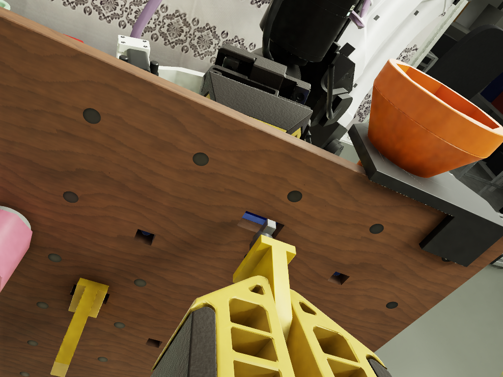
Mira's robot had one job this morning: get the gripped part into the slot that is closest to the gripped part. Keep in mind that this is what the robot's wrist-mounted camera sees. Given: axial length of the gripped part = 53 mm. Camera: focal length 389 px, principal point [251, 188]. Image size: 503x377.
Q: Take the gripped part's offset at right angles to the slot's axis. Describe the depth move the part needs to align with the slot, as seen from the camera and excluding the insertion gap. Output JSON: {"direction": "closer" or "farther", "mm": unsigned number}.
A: {"direction": "farther", "mm": 2.7}
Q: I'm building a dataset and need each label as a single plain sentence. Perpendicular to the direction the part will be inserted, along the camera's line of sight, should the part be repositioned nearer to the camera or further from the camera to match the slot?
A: It should be repositioned further from the camera.
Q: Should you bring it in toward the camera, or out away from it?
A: Out away from it
